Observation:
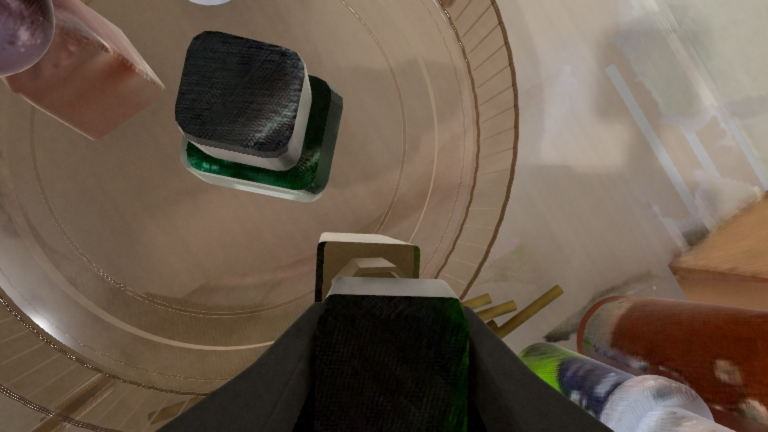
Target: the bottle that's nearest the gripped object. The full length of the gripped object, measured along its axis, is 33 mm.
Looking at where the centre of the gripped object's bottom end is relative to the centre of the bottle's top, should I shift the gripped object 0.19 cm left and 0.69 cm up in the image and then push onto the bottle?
No. Swing the gripped object's tail end 7° right, pivoting on its leading end. Then make that move, and slide it straight on.
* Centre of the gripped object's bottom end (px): (389, 342)
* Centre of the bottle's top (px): (379, 311)
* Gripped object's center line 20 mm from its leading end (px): (390, 366)
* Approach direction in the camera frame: [-0.13, 0.01, 0.99]
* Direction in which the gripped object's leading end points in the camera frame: [0.00, 0.01, 1.00]
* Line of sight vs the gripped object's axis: 13°

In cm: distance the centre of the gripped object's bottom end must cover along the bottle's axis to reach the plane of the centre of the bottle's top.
Hard to tell when looking along the axis: roughly 0.00 to 0.60 cm. A side view would help.
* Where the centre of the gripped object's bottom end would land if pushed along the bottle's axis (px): (387, 339)
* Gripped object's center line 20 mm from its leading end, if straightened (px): (402, 366)
